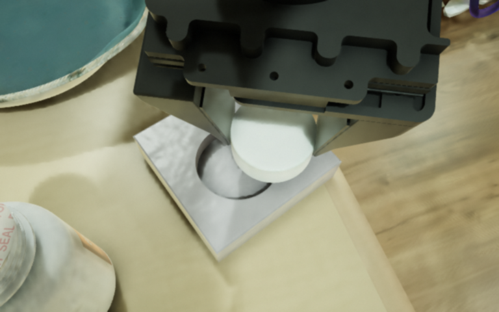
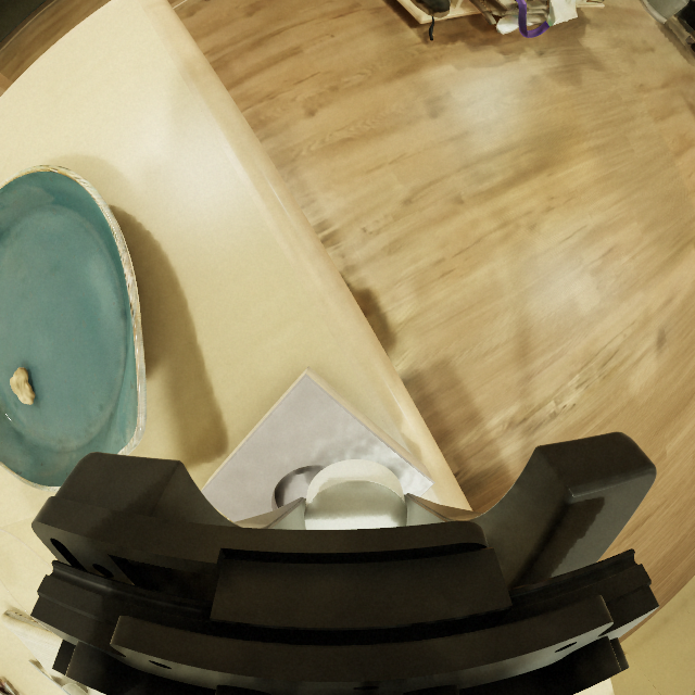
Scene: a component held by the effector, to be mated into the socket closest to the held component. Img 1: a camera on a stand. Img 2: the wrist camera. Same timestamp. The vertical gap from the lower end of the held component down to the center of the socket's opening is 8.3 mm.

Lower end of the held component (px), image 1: [272, 144]
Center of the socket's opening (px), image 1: [237, 160]
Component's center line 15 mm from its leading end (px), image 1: [273, 131]
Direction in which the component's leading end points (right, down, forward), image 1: [0.01, 0.39, 0.92]
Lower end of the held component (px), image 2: [355, 499]
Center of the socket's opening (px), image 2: [318, 507]
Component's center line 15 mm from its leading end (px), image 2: [356, 519]
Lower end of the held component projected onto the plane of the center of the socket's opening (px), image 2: [354, 491]
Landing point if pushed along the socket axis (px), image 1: [270, 151]

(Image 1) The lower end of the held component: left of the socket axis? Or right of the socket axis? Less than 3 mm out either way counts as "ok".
Right

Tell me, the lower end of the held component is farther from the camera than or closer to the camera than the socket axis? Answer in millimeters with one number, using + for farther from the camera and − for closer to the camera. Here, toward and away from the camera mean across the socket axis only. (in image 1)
7.5

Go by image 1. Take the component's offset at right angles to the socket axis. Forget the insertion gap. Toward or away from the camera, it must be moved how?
Toward the camera

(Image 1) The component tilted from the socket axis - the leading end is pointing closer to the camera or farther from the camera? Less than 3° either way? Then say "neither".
Farther

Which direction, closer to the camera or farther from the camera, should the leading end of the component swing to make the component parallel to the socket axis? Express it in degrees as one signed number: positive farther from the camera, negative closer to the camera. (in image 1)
-5

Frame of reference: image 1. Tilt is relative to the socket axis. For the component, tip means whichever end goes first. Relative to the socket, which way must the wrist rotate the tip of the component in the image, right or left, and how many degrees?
Left, 2 degrees
